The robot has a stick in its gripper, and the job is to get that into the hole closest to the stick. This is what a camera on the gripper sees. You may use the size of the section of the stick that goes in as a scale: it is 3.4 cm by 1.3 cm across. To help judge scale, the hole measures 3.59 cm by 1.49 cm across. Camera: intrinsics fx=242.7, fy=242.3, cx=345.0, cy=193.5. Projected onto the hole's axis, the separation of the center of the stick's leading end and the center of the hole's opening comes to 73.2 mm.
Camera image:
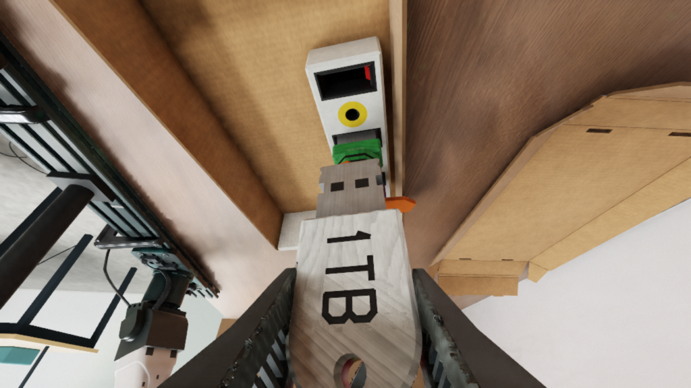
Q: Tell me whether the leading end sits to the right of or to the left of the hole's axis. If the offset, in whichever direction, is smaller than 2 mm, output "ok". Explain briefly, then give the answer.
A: Leading end at (351, 169), hole at (346, 82)
Gap along the axis ≈ 73.2 mm
Pushed straight in, it lands at (350, 101)
Its miss has a component of 3.6 px to the right
Scale that way ≈ 1.33 px/mm
Offset = 3.6 / 1.33 = 2.7 mm
=> Right
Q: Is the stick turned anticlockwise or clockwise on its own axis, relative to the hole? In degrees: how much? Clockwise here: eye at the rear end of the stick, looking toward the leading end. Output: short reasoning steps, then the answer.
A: Across its leading end, its midline runs from (323, 173) to (379, 164)
Matched to the hole, that would run from (323, 172) to (379, 165)
So it's rolled about 1° anticlockwise
=> Anticlockwise, 1 deg
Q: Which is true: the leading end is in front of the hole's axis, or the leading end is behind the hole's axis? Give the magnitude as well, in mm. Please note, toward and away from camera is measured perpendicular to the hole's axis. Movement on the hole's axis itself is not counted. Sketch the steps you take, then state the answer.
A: Leading end at (351, 169), hole at (346, 82)
Gap along the axis ≈ 73.2 mm
Pushed straight in, it lands at (350, 101)
Its miss has a component of 19.3 px away from the viewer
Scale that way ≈ 1.27 px/mm
Offset = 19.3 / 1.27 = 15.2 mm
=> Behind, 15.2 mm
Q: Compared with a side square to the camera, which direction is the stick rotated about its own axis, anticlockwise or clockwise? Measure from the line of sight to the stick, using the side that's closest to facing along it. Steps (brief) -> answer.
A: Across its leading end, its midline runs from (323, 173) to (379, 164)
Square to the camera, that would run from (322, 169) to (379, 168)
So it's rolled about 10° anticlockwise
=> Anticlockwise
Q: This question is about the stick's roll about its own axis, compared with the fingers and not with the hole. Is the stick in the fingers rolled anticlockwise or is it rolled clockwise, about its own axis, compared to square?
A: Anticlockwise
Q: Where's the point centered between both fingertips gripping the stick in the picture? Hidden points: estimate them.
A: (353, 279)
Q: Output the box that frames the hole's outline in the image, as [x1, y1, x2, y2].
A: [316, 64, 374, 98]
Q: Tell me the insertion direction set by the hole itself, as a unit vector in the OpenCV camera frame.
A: [0.00, -0.78, 0.63]
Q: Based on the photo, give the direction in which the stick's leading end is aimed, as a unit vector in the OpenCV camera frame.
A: [0.00, -0.77, 0.63]
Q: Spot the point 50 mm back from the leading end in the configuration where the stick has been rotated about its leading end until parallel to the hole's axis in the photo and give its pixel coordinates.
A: (352, 247)
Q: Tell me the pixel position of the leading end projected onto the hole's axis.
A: (346, 149)
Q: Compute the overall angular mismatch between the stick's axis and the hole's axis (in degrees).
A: 1 deg
